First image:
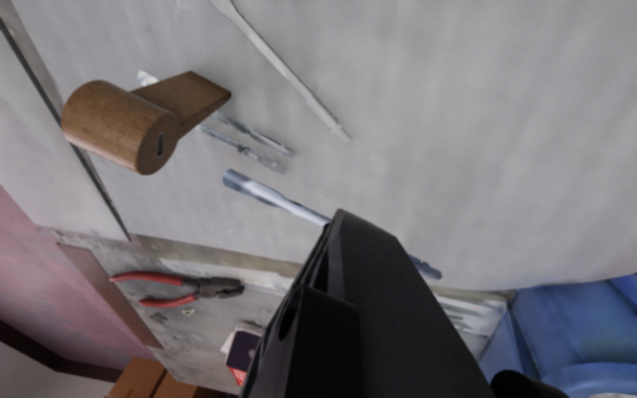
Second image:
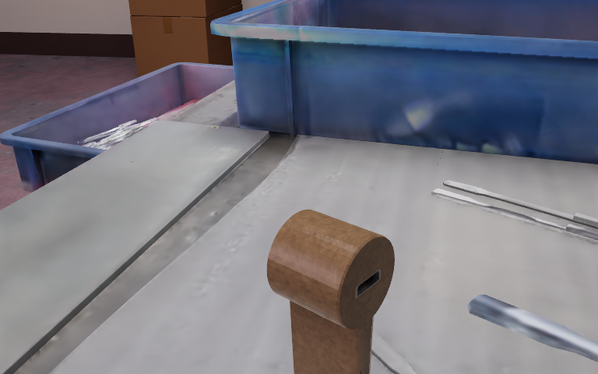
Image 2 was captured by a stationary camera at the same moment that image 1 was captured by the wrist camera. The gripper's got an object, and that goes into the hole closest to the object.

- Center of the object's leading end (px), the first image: (223, 175)
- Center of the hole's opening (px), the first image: (160, 145)
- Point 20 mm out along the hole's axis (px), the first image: (212, 170)
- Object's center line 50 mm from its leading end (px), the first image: (345, 232)
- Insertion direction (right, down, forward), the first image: [-0.89, -0.43, -0.15]
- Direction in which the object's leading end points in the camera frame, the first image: [-0.89, -0.42, -0.16]
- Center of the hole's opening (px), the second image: (368, 283)
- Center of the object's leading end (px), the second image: (471, 300)
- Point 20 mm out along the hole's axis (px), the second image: (440, 314)
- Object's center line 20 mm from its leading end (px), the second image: (562, 337)
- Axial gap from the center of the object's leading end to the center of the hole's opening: 25.5 mm
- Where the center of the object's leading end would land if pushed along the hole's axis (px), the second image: (376, 263)
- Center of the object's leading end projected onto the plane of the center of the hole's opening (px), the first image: (153, 142)
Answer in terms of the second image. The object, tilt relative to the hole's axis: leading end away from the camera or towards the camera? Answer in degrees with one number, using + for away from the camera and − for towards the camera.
0
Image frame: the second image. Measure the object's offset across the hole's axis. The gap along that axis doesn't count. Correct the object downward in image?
Yes
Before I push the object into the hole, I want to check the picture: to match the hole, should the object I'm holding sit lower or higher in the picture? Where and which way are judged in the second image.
lower
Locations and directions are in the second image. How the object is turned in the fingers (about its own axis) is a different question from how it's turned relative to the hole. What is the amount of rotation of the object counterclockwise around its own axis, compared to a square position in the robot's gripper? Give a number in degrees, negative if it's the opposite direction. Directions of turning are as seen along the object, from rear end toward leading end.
5
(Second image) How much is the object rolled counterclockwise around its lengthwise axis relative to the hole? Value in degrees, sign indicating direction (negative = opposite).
-3
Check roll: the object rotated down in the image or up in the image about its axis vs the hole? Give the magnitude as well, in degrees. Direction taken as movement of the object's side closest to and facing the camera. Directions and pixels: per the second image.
Up, 3°
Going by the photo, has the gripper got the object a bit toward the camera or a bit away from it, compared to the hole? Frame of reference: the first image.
A bit toward the camera, 5.4 mm.
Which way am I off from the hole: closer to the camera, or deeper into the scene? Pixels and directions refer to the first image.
Closer to the camera.
